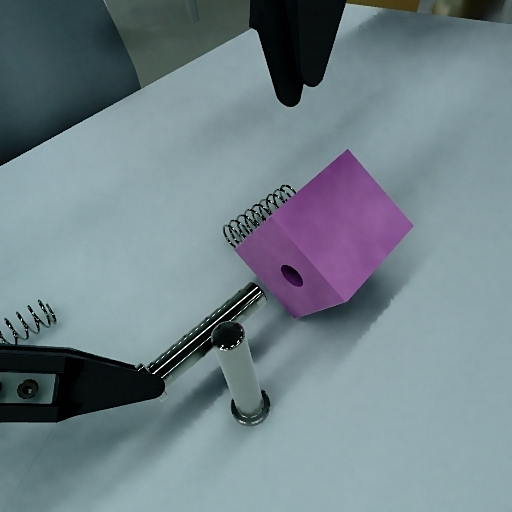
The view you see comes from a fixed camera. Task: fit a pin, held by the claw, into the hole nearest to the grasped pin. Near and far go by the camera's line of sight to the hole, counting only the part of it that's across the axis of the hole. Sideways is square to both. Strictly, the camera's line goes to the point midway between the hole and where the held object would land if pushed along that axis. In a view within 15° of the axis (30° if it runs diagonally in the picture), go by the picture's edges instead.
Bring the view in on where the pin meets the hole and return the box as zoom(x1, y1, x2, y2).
zoom(180, 220, 360, 400)
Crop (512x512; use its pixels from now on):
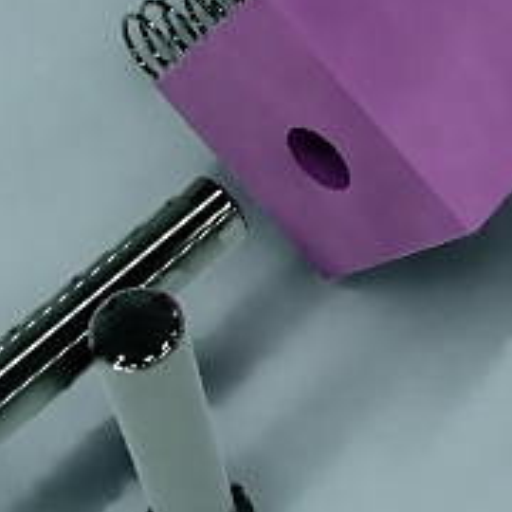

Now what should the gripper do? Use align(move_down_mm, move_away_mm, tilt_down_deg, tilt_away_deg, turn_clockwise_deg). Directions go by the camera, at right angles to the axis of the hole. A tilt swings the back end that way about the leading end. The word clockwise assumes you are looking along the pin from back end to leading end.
align(5.2, -2.3, 4, -5, 0)
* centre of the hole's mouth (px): (318, 159)
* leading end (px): (224, 203)
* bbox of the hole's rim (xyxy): [287, 127, 349, 190]
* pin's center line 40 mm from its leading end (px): (15, 378)
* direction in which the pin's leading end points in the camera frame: [0.73, -0.58, 0.36]
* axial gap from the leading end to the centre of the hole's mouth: 15.6 mm
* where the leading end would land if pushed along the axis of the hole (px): (289, 140)
